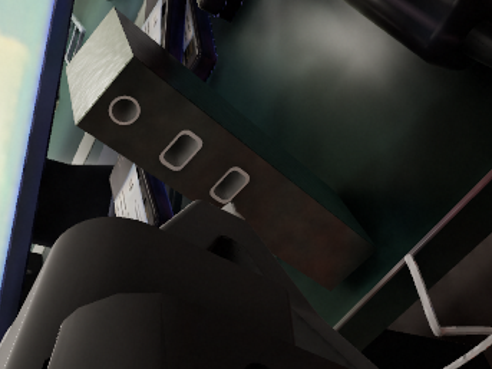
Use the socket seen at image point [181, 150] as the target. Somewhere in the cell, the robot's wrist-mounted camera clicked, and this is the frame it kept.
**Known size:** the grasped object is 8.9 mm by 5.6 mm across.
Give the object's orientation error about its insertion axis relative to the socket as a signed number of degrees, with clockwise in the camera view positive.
9°
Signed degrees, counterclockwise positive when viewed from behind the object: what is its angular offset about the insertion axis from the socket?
-9
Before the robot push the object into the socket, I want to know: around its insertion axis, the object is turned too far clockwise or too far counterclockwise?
Too far clockwise
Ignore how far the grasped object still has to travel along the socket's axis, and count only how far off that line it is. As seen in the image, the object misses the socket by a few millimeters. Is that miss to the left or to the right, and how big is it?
To the right, 3.7 mm
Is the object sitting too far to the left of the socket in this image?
No
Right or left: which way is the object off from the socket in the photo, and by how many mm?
Right, 3.7 mm
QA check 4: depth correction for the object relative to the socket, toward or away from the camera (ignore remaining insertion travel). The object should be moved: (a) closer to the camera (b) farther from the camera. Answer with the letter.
a
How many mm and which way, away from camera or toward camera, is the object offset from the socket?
6.7 mm away from the camera.
